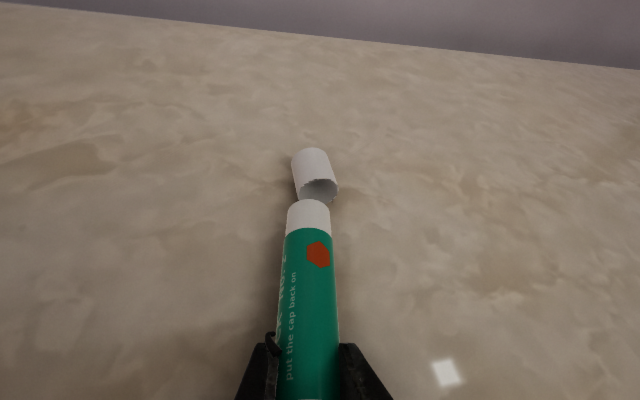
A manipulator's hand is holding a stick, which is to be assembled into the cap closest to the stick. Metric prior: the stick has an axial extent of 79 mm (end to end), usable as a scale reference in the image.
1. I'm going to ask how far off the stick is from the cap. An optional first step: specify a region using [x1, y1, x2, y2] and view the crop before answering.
[190, 130, 420, 360]
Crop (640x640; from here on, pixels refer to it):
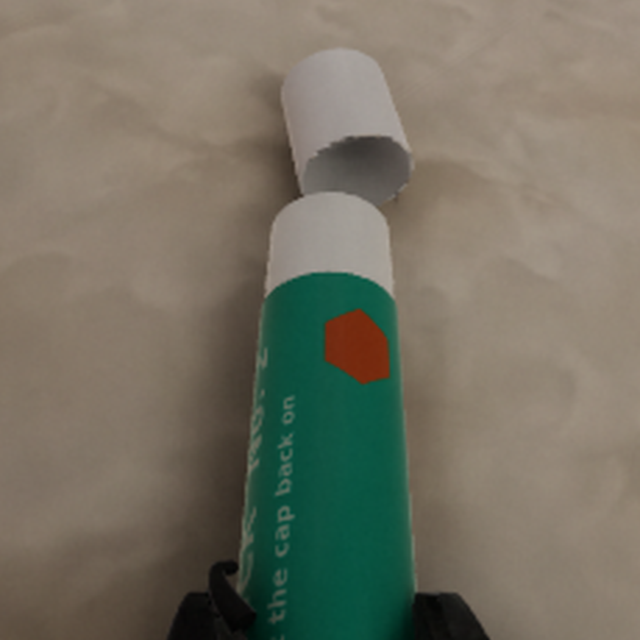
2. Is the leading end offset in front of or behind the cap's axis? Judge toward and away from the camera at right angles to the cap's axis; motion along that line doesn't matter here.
in front
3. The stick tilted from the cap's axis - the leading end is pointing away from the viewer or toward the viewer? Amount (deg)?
away, 8 degrees
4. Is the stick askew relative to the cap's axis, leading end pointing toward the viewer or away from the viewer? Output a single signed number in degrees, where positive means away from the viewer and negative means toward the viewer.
8
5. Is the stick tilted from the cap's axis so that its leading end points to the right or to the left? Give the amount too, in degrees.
right, 10 degrees
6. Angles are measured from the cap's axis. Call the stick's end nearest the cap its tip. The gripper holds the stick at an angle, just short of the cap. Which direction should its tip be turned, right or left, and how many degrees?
Left, 10 degrees
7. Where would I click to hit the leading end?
(330, 232)
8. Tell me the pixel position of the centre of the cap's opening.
(357, 175)
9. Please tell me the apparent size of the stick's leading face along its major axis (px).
117 px
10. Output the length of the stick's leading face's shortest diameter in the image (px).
80 px
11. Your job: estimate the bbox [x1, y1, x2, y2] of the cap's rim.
[302, 137, 411, 211]
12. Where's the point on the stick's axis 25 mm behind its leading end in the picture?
(329, 371)
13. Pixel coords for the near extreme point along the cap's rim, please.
(348, 138)
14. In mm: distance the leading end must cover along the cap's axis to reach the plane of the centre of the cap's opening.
12.8 mm
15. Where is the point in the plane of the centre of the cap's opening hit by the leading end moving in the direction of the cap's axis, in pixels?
(315, 171)
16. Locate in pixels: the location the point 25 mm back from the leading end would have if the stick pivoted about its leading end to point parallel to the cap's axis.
(364, 378)
